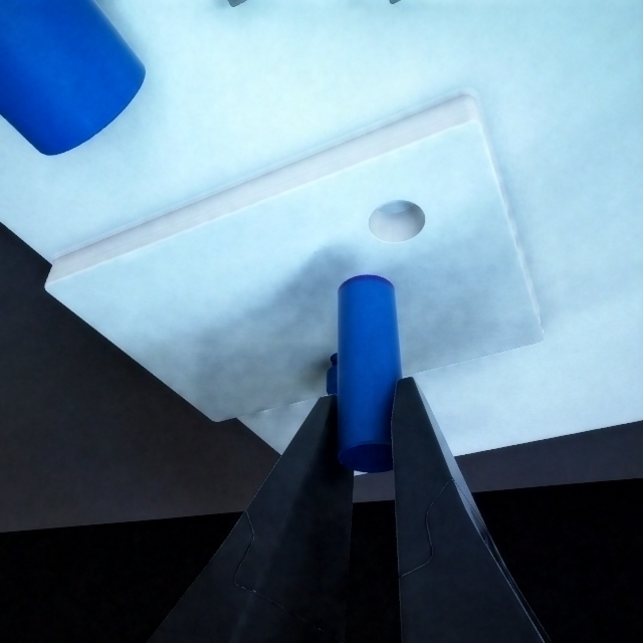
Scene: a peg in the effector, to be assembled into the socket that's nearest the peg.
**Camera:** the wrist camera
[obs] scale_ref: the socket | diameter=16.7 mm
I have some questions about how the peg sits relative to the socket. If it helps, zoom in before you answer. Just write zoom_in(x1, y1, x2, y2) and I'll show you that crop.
zoom_in(170, 200, 510, 540)
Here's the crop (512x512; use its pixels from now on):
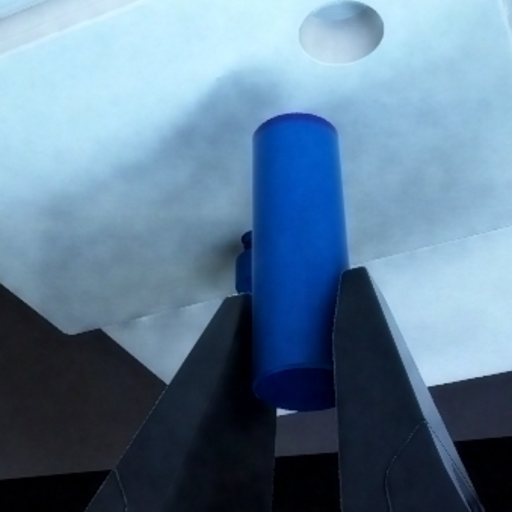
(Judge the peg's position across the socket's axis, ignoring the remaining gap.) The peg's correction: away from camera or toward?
Toward the camera.
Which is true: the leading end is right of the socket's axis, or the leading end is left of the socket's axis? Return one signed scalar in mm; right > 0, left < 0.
-10.4
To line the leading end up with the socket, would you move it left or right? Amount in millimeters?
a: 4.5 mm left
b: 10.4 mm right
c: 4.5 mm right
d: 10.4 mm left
b
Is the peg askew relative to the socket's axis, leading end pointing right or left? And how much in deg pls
Right, 1°
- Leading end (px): [295, 140]
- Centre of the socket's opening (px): [341, 34]
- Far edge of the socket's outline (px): [342, 64]
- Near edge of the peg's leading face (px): [291, 110]
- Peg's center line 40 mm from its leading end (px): [303, 335]
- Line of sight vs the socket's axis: 43°
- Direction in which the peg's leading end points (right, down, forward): [0.01, -0.79, 0.62]
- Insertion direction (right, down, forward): [0.00, -0.79, 0.62]
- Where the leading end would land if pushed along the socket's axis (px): [289, 43]
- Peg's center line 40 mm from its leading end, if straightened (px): [307, 335]
